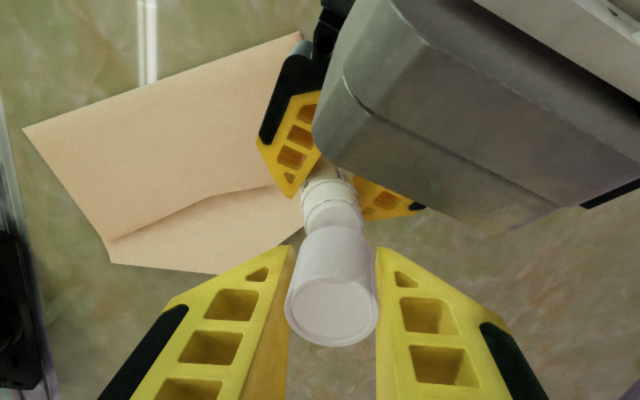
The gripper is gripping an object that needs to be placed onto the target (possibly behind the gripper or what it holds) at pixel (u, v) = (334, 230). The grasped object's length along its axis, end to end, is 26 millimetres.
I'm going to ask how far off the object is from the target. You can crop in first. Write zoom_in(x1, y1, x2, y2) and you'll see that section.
zoom_in(250, 170, 420, 340)
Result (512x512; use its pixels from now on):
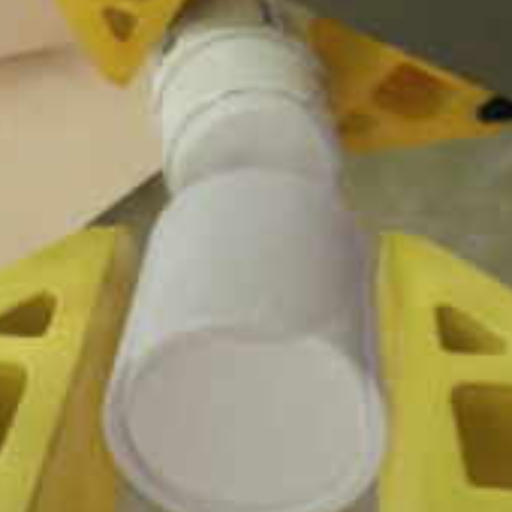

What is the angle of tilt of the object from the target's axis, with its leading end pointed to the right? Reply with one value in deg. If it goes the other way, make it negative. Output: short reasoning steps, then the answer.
Leading end at [257, 262]
20 mm back along its center line: [247, 385]
If it were straight, that would be at [275, 386]
The difference has a component of 27.4 px to the left
At about 10.43 px/mm, that's 27.4 / 10.43 = 2.6 mm
Its back end leans asin(2.6 / 20) = 7° that way, so its leading end points to the right
Final answer: 7

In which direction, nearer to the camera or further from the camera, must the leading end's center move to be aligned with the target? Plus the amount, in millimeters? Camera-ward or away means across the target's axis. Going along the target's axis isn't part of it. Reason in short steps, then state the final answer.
Leading end at [257, 262], target at [255, 181]
Gap along the axis ≈ 8.3 mm
Pushed straight on, it lands at [251, 222]
Its miss has a component of 39.8 px further from the camera
Scale that way ≈ 6.96 px/mm
Offset = 39.8 / 6.96 = 5.7 mm
Final answer: 5.7 mm nearer

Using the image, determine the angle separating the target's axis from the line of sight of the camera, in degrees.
31

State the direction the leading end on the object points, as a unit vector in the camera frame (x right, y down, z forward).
[0.09, -0.42, 0.90]

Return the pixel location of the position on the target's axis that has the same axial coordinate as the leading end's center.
[261, 219]
